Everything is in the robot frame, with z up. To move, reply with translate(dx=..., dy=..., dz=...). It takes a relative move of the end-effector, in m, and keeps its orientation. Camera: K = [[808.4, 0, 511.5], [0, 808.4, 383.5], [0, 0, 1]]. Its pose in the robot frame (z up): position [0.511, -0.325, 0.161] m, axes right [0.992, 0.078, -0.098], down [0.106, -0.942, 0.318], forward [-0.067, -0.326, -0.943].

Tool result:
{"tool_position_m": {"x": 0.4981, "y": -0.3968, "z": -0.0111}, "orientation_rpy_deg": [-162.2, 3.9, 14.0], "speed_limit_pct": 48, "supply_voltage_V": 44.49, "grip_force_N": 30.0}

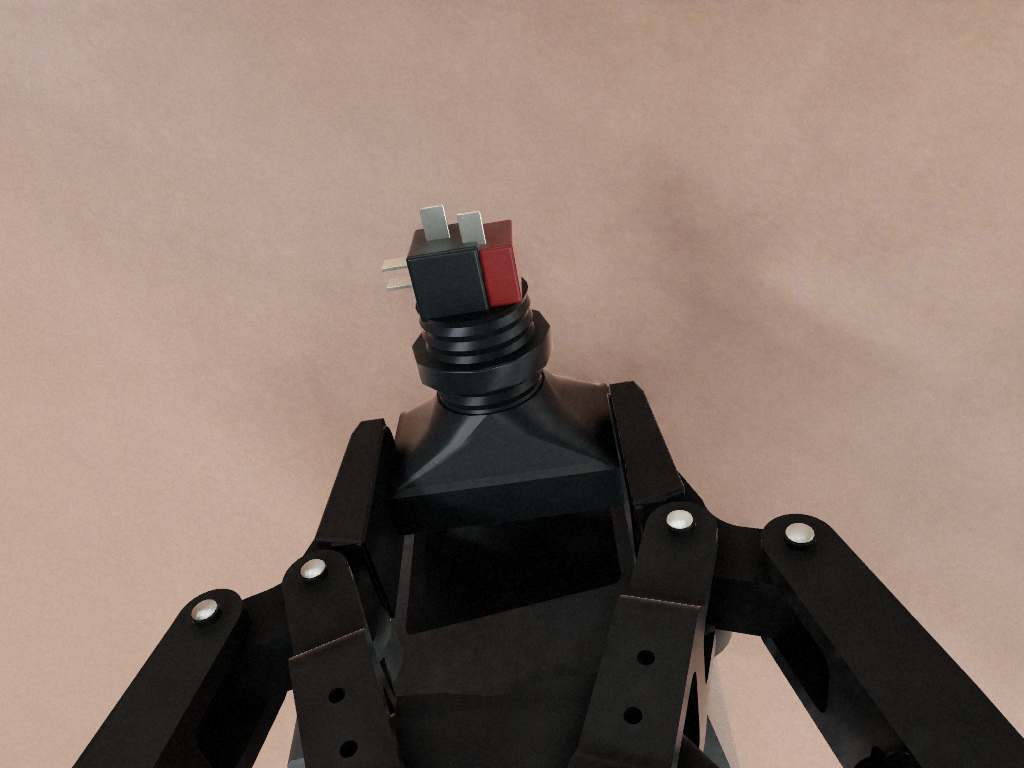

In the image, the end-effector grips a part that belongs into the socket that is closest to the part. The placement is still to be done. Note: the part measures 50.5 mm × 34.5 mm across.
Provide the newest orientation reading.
[-162.2, 3.9, 14.0]

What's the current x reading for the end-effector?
0.4981

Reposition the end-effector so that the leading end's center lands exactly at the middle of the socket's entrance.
translate(dx=0.0012, dy=-0.0197, dz=-0.0012)
